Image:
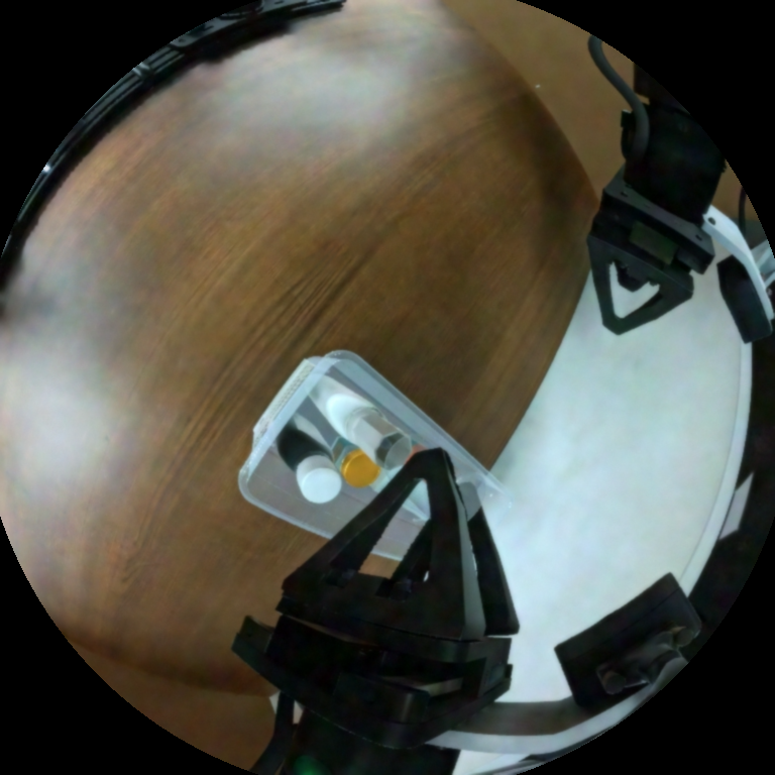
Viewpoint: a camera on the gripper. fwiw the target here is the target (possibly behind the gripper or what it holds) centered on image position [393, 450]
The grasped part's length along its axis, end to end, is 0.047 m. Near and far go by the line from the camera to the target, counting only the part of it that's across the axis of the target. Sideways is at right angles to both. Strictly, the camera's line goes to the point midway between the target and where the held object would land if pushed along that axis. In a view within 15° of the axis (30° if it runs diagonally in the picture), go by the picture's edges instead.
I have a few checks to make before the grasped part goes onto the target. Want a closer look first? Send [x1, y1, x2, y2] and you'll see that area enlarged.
[330, 400, 440, 510]
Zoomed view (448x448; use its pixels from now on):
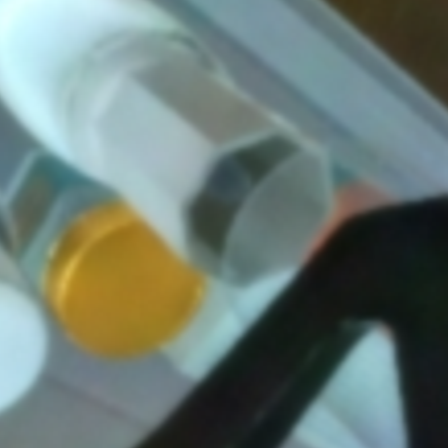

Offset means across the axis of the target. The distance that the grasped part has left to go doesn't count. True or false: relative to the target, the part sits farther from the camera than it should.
True

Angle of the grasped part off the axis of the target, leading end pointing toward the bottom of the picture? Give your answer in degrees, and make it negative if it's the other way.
-1
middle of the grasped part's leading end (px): (325, 244)
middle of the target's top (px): (260, 209)
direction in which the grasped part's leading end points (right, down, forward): [-0.44, -0.22, 0.87]
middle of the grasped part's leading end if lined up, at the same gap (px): (302, 243)
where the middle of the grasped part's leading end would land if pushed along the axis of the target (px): (282, 210)
